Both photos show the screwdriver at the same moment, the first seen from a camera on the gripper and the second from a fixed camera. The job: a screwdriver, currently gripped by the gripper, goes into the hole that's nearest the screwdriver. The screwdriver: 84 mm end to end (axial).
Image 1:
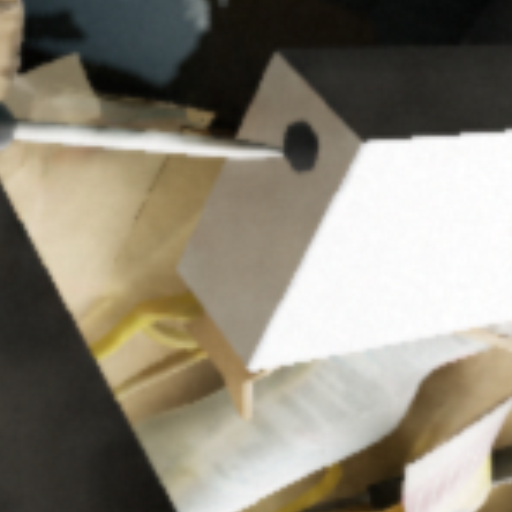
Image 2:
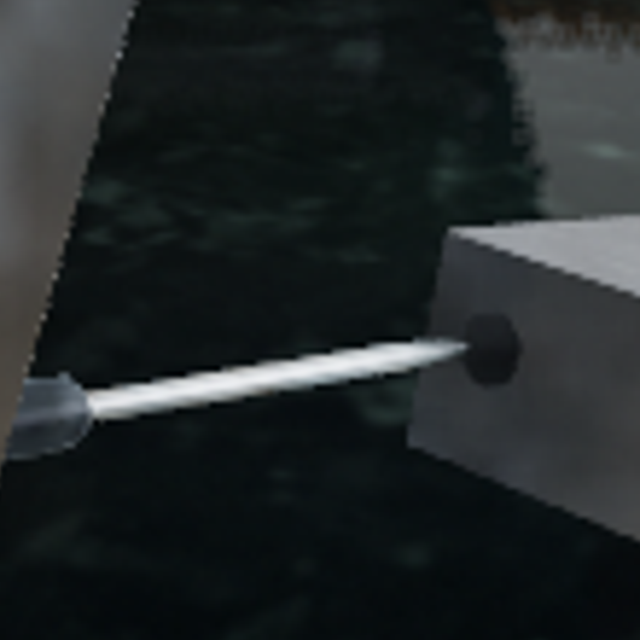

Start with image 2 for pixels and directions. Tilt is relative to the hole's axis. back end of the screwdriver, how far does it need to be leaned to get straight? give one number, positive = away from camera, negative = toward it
-7°

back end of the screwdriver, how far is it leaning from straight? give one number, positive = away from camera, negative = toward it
+7°

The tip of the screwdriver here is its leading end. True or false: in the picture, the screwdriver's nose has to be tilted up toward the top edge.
False

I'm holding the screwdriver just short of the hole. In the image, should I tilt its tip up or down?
Down

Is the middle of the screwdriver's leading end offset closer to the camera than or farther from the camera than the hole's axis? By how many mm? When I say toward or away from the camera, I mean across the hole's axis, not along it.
closer, 0.3 mm
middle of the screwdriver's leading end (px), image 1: (280, 152)
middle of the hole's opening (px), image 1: (300, 146)
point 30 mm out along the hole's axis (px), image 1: (53, 164)
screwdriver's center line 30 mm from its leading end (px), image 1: (25, 130)
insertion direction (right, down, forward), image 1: [0.82, 0.00, 0.57]
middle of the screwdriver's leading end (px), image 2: (463, 346)
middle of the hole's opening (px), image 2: (490, 349)
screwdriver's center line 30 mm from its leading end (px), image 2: (103, 405)
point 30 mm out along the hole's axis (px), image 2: (169, 385)
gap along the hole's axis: 3.1 mm
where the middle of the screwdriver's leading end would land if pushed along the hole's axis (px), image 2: (492, 343)
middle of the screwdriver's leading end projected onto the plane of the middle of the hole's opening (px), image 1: (302, 150)
